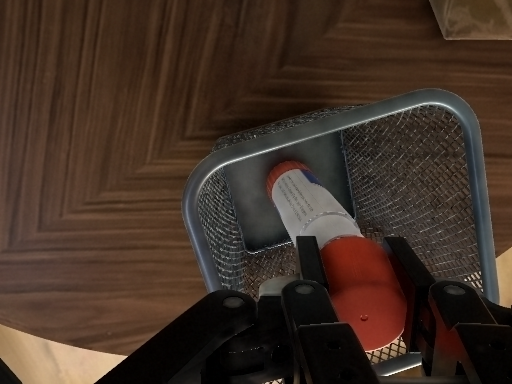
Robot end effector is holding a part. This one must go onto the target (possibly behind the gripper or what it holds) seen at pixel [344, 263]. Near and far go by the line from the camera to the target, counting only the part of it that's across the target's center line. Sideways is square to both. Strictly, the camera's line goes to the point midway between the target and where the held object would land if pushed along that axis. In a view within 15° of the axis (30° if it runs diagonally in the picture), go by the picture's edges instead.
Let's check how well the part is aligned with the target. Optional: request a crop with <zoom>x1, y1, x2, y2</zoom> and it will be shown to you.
<zoom>300, 200, 430, 330</zoom>
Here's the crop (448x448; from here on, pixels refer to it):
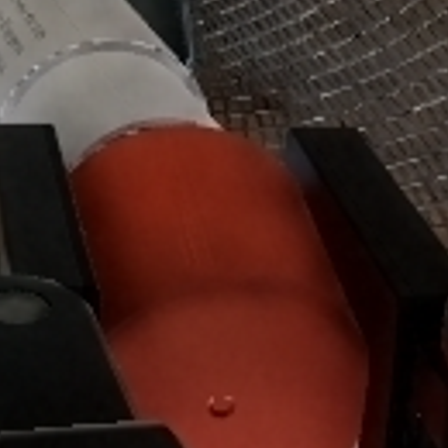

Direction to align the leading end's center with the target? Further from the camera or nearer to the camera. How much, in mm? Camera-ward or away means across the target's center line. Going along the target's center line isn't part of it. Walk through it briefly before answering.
Leading end at (174, 241), target at (153, 219)
Gap along the axis ≈ 7.8 mm
Pushed straight on, it lands at (149, 207)
Its miss has a component of 12.6 px nearer to the camera
Scale that way ≈ 8.35 px/mm
Offset = 12.6 / 8.35 = 1.5 mm
=> 1.5 mm further

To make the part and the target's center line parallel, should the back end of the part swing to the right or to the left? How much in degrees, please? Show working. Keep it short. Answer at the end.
Leading end at (174, 241)
20 mm back along its center line: (209, 365)
If it were straight, that would be at (247, 347)
The difference has a component of 41.5 px to the left
At about 11.37 px/mm, that's 41.5 / 11.37 = 3.6 mm
Its back end leans asin(3.6 / 20) = 10° that way, so its leading end points to the right
=> 10° right
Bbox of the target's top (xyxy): [46, 117, 259, 316]
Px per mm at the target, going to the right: 9.6
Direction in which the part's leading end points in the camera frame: [0.02, -0.39, 0.92]
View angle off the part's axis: 34°
